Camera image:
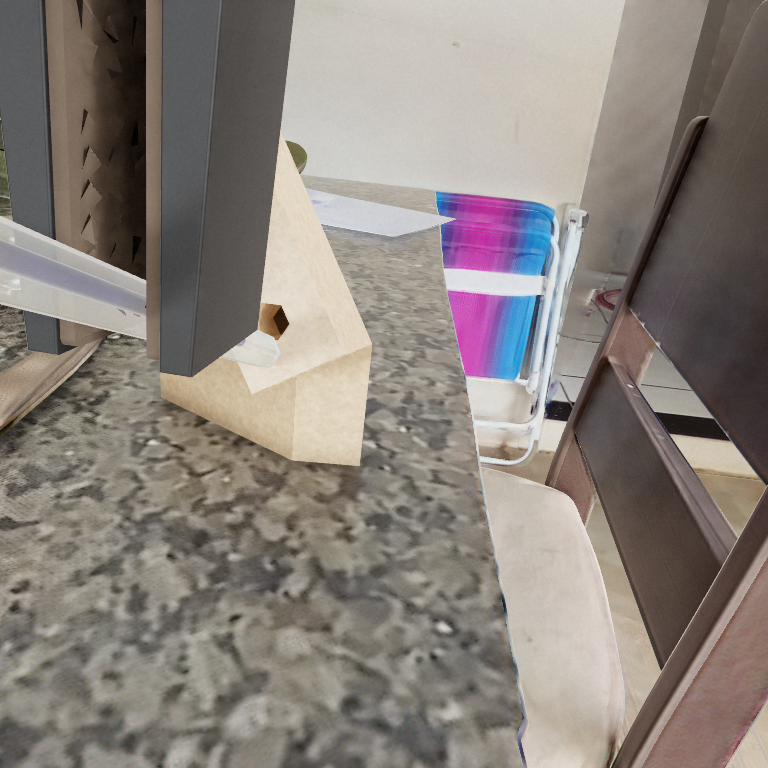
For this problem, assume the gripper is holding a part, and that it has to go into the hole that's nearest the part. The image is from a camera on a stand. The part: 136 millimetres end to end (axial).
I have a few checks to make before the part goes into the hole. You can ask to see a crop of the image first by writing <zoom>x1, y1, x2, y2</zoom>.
<zoom>200, 270, 360, 430</zoom>
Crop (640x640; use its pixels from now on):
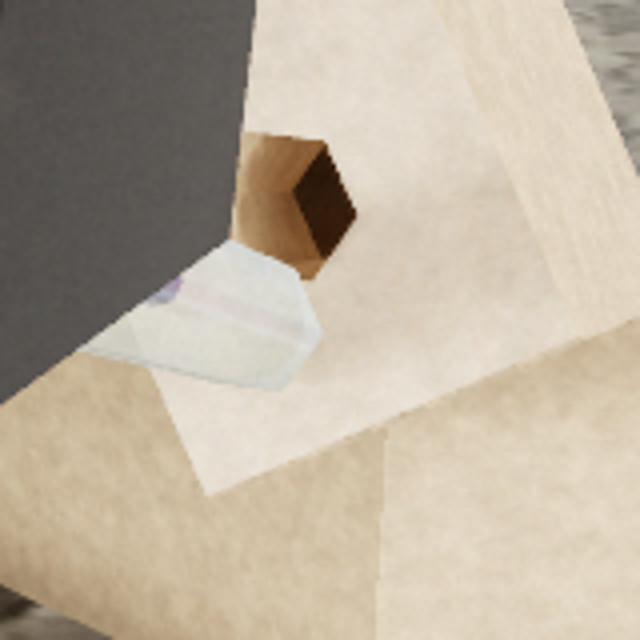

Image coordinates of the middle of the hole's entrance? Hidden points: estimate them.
(279, 206)

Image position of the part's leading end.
(255, 326)

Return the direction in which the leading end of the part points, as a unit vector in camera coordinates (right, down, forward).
[0.08, 0.04, 1.00]

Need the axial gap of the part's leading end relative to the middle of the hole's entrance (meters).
0.002 m

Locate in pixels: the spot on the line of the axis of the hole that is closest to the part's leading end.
(267, 207)

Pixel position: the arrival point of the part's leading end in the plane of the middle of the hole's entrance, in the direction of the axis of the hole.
(266, 323)

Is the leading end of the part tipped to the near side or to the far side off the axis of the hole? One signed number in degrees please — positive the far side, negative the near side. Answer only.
4

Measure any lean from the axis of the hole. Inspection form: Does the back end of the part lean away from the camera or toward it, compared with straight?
The back end leans 4° toward the camera.

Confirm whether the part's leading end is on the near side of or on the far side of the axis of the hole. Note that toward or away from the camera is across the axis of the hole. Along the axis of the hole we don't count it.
Far side

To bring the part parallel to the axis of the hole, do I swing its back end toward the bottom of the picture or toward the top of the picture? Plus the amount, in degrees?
Down, 9 degrees

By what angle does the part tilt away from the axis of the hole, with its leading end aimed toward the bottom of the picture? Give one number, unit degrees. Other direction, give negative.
9

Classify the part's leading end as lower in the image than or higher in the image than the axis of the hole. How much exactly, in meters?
Lower, 0.007 m

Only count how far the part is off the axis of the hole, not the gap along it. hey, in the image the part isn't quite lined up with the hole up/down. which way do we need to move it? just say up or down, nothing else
up

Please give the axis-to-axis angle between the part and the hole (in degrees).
9 degrees
